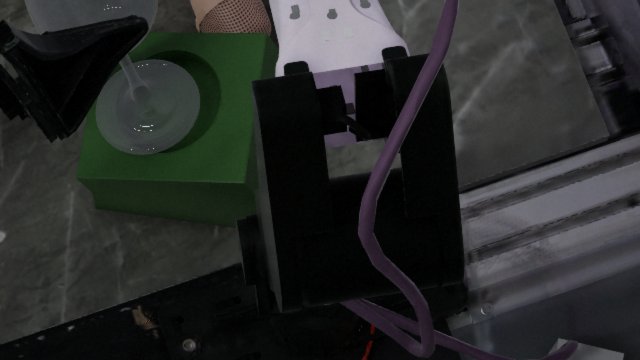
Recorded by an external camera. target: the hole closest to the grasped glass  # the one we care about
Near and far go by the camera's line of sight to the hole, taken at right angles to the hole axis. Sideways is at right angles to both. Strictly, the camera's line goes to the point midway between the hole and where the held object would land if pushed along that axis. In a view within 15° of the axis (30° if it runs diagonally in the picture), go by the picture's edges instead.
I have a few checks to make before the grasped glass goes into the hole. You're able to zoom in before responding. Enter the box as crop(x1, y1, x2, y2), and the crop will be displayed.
crop(0, 0, 300, 300)
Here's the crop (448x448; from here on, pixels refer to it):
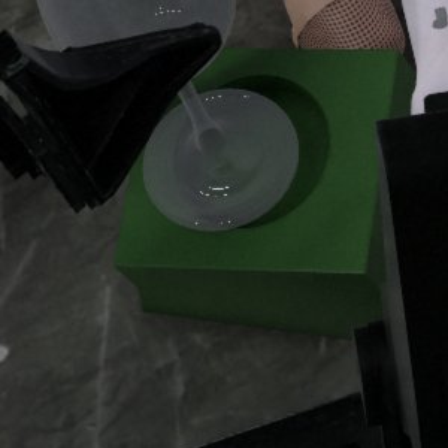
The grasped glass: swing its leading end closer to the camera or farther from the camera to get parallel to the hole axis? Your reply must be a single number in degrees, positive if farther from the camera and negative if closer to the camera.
1
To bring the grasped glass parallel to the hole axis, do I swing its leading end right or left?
Right
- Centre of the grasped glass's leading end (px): [221, 162]
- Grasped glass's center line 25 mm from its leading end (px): [208, 134]
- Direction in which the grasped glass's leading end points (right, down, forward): [0.17, 0.45, 0.88]
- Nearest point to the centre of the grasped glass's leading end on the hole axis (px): [244, 144]
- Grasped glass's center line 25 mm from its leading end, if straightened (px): [201, 140]
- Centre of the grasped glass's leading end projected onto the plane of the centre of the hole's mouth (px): [228, 169]
